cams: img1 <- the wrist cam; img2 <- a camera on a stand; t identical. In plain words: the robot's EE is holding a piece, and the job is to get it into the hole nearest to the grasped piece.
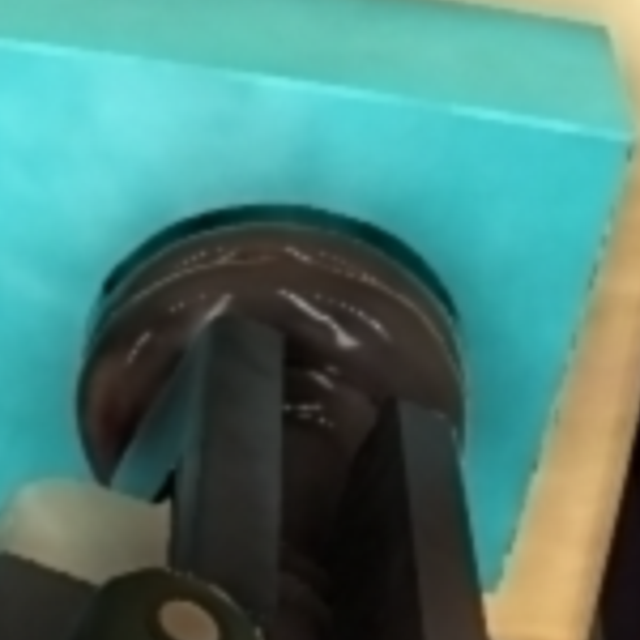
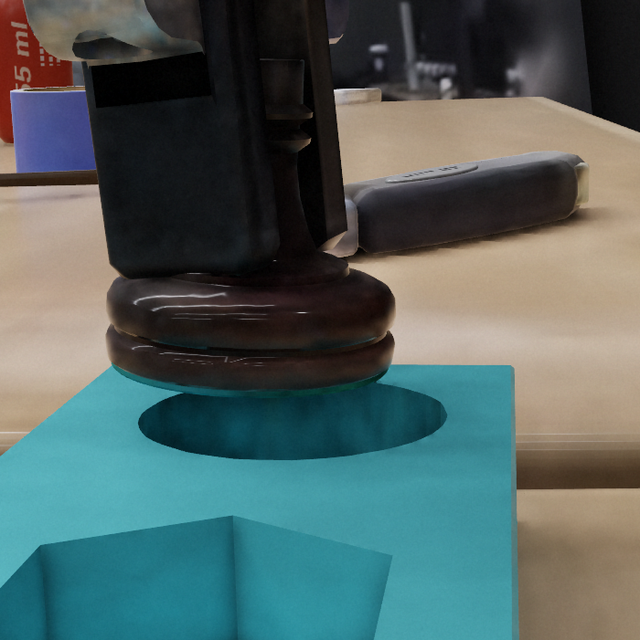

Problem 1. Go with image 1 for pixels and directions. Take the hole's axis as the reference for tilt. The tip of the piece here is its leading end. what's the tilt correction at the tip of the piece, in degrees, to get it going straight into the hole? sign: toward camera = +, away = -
-3°
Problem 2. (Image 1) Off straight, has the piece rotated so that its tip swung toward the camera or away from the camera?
Toward the camera
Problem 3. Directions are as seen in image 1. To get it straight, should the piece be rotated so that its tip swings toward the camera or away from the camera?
Away from the camera
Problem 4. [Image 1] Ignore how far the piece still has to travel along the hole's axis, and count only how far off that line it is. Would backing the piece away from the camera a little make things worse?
No
